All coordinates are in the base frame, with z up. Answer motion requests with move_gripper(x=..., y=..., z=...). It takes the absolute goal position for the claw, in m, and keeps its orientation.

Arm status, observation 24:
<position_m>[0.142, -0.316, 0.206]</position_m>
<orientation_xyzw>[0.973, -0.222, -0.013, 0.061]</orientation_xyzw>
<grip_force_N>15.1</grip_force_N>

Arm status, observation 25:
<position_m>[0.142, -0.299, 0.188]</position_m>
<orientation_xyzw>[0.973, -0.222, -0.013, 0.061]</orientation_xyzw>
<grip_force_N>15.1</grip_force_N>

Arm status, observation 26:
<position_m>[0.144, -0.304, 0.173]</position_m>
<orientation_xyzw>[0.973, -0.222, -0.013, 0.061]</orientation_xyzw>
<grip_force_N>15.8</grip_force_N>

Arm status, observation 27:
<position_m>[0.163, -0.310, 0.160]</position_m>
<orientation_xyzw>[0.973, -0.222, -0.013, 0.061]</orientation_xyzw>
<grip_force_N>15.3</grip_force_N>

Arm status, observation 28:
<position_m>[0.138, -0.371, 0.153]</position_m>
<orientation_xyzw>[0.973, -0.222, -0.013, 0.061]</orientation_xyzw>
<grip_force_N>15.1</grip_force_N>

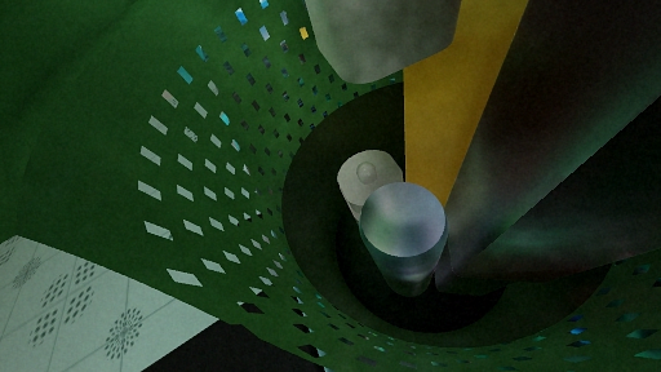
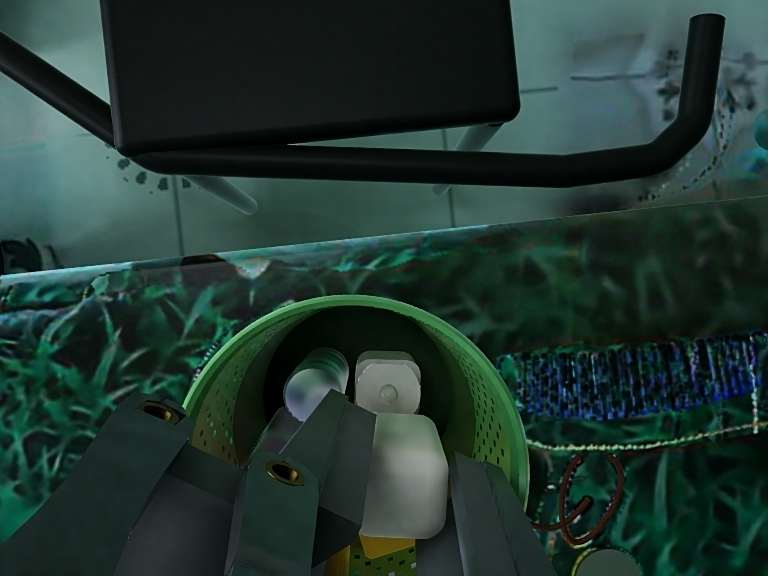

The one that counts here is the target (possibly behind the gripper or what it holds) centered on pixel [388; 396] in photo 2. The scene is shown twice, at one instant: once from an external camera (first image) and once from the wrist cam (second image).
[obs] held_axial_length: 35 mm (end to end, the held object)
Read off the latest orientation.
[0.973, -0.222, -0.013, 0.061]

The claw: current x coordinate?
0.138

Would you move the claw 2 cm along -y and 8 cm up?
move_gripper(x=0.138, y=-0.391, z=0.233)
